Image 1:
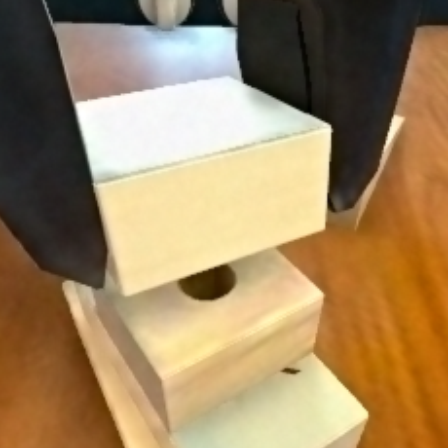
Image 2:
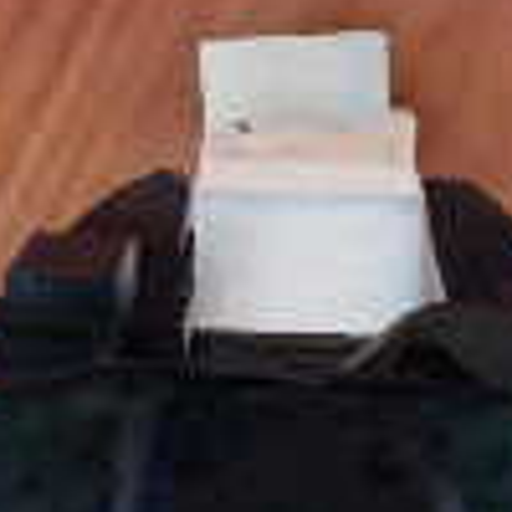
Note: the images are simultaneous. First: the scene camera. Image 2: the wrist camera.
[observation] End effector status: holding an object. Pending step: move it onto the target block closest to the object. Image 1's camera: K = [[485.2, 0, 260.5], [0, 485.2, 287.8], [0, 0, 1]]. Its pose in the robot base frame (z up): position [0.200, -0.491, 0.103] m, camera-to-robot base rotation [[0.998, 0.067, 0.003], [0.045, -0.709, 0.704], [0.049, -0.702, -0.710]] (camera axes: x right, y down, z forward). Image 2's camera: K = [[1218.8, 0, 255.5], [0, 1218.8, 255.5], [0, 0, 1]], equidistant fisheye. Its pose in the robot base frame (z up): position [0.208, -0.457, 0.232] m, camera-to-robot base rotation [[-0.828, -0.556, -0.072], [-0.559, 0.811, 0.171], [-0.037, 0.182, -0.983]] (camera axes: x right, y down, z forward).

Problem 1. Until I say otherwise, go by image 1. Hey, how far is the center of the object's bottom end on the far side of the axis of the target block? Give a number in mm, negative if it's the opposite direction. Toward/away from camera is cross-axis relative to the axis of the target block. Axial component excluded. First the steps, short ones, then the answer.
Leading end at x=190, y=216, target block at x=202, y=277
Gap along the axis ≈ 11.0 mm
Pushed straight on, it lands at x=194, y=268
Its miss has a component of 9.8 px away from the camera
Scale that way ≈ 4.06 px/mm
Offset = 9.8 / 4.06 = 2.4 mm
=> 2.4
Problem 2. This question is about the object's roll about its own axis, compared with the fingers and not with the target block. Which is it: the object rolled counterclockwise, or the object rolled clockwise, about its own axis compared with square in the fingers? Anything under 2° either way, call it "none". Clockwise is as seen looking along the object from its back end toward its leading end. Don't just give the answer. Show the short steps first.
Across its leading end, its midline runs from x=92, y=244 to x=275, y=191
Square in the fingers, that would run from x=92, y=244 to x=275, y=191
So it's rolled about 0°
=> none
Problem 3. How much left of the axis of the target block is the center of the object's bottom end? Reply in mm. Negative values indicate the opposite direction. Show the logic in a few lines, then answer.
Leading end at x=190, y=216, target block at x=202, y=277
Gap along the axis ≈ 11.0 mm
Pushed straight on, it lands at x=194, y=268
Its miss has a component of 7.7 px left
Scale that way ≈ 5.94 px/mm
Offset = 7.7 / 5.94 = 1.3 mm
=> 1.3
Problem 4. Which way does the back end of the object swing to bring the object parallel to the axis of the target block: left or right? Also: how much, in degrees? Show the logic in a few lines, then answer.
Leading end at x=190, y=216
10 mm back along its center line: x=182, y=154
If it were straight, that would be at x=186, y=158
The difference has a component of 4.0 px left
At about 7.14 px/mm, that's 4.0 / 7.14 = 0.6 mm
Its back end leans asin(0.6 / 10) = 3° that way, so its leading end points right
=> right, 3°
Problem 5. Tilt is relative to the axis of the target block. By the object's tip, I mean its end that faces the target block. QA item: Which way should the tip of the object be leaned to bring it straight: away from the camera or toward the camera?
The tip should be leaned 8° away from the camera.
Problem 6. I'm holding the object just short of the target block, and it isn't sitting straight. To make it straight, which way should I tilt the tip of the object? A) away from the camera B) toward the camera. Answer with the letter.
A
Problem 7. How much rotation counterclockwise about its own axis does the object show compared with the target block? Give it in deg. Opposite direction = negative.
-6
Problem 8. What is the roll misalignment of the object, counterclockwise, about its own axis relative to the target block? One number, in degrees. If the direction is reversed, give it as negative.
-6
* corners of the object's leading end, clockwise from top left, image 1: x=69, y=203, x=234, y=161, x=327, y=230, x=123, y=300
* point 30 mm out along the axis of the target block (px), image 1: x=193, y=103
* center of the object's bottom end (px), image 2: x=305, y=259
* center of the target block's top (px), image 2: x=303, y=229
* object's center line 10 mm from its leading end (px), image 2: x=305, y=283
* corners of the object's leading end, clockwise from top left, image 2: x=201, y=159, x=415, y=166, x=403, y=355, x=200, y=348
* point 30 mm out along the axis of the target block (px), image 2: x=304, y=266
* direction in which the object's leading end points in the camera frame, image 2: [0.04, -0.33, 0.94]
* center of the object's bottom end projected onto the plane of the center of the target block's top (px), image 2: x=304, y=246
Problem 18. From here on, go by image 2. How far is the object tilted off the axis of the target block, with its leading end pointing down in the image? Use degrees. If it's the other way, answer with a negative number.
-9
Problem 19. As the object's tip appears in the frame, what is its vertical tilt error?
Tip tilted up
